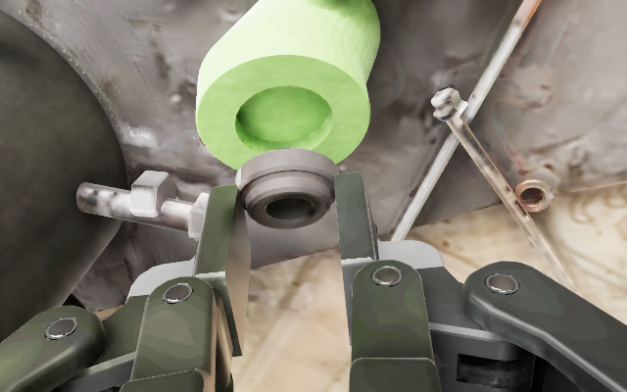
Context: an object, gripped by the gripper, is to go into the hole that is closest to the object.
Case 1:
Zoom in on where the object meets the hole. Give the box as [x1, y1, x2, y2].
[150, 30, 370, 250]
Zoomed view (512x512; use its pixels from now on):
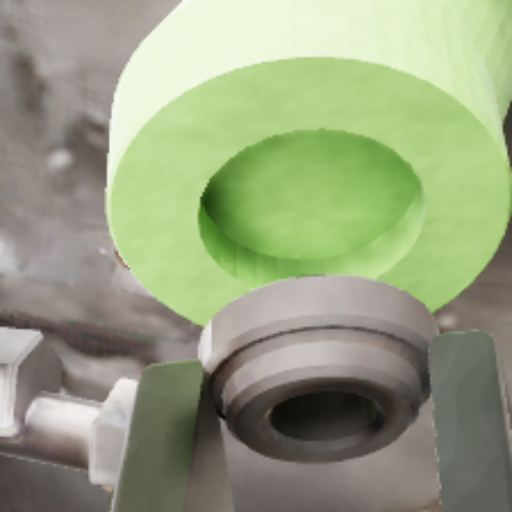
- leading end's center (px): (318, 338)
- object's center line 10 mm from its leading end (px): (323, 422)
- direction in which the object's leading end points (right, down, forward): [-0.07, -0.86, 0.50]
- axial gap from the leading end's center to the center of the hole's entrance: 17 mm
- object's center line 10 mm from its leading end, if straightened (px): (323, 415)
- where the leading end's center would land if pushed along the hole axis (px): (311, 221)
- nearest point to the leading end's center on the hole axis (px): (319, 335)

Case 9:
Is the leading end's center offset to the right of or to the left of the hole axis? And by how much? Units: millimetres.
0 mm

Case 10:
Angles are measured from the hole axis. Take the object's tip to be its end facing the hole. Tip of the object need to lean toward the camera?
No

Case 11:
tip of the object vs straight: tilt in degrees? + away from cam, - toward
-7.9°

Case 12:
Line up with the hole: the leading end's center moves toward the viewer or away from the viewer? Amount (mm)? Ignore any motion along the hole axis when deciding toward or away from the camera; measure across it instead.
0 mm
